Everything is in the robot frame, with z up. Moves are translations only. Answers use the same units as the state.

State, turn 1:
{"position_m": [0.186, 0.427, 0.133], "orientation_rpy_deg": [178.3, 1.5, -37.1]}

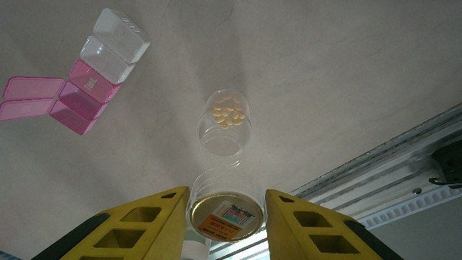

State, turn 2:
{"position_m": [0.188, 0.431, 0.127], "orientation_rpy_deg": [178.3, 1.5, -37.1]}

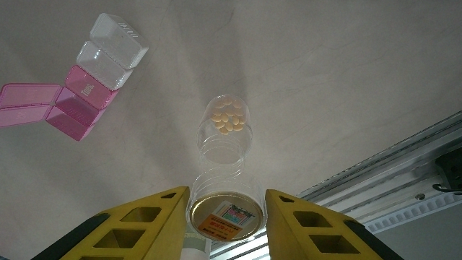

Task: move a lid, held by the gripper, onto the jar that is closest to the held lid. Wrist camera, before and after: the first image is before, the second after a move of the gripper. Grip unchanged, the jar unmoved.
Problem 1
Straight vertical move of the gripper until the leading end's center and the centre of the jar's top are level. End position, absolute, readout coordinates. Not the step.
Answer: [0.188, 0.431, 0.096]
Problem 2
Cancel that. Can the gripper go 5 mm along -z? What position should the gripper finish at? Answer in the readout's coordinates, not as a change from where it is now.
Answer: [0.188, 0.431, 0.122]
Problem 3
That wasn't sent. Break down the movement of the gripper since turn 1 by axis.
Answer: [0.002, 0.004, -0.006]
